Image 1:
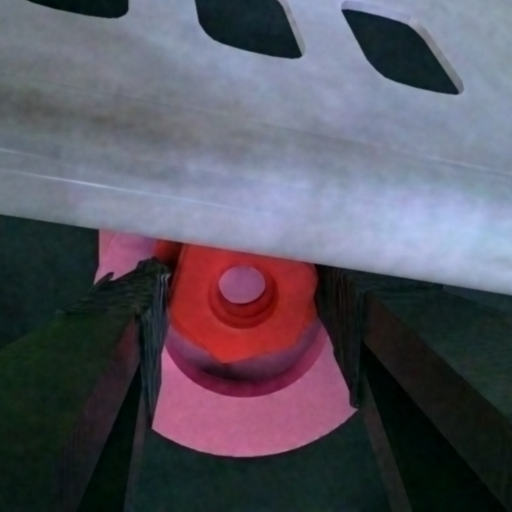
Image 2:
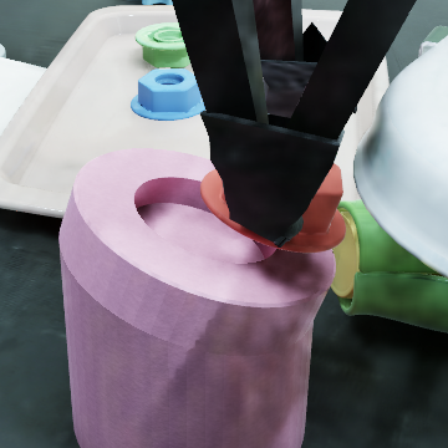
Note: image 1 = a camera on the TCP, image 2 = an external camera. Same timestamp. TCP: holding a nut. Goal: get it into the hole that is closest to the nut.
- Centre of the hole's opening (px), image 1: [245, 319]
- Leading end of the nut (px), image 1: [240, 271]
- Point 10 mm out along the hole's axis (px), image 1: [247, 338]
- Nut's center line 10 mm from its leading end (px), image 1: [242, 290]
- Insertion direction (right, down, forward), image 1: [-0.01, -0.24, 0.97]
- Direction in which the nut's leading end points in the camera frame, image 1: [-0.01, -0.26, 0.97]
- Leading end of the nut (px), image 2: [271, 210]
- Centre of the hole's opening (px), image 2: [206, 217]
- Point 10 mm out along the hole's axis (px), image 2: [220, 182]
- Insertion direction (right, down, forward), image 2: [-0.26, 0.84, 0.48]
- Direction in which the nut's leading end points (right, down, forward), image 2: [-0.23, 0.85, 0.48]
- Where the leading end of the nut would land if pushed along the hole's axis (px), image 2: [258, 239]
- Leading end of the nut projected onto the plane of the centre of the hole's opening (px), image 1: [238, 259]
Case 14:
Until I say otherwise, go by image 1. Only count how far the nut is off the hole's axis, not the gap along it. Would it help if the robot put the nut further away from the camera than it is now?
Yes
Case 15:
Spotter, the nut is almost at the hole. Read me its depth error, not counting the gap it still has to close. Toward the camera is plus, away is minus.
+13.3 mm
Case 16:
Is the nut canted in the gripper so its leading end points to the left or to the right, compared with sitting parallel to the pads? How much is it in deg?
0°
